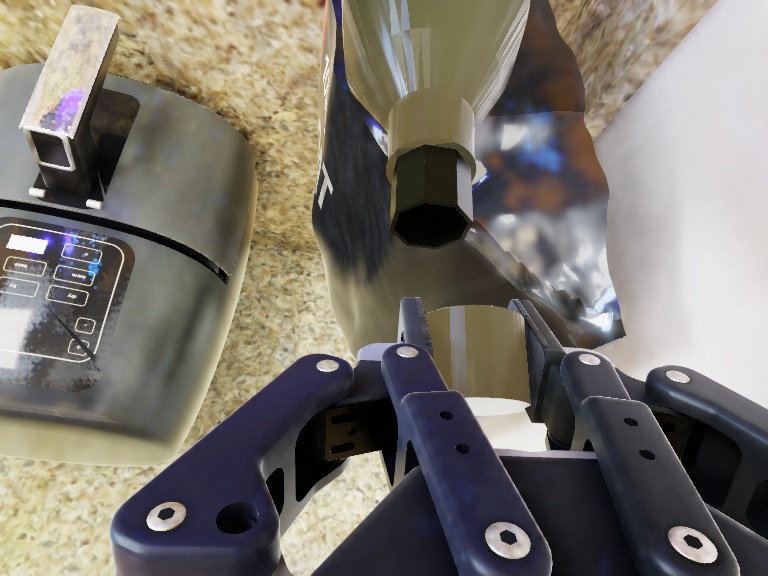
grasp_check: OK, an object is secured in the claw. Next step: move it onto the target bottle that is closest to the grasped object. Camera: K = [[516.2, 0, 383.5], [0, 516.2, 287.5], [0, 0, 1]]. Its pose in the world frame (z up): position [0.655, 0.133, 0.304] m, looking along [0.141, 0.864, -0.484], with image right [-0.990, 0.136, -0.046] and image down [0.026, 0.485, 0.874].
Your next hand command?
Tilt the object's tail end 7° closer to the camera, pivoting on its leading end. Shift the object 11 mm left and 9 mm closer to the camera. Then guide it straight on.
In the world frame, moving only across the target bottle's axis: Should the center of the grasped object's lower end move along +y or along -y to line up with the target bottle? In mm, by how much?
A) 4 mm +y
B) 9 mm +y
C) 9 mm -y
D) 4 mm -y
C
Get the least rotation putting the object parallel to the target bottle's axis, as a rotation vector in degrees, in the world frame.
[7, 0, 0]
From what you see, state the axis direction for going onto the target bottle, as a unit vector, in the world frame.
[0.00, 0.00, -1.00]
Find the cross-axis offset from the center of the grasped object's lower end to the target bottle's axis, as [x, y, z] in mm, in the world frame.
[11.3, -9.4, 0.0]
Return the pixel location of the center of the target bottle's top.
(430, 226)
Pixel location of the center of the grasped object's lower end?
(469, 322)
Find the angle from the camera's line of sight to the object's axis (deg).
72°
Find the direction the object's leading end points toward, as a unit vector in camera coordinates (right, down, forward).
[0.02, -0.93, 0.37]
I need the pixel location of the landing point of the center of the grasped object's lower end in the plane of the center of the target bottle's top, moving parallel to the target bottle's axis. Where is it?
(466, 241)
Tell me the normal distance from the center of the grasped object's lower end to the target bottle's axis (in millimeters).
15 mm
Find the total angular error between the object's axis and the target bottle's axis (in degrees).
7°
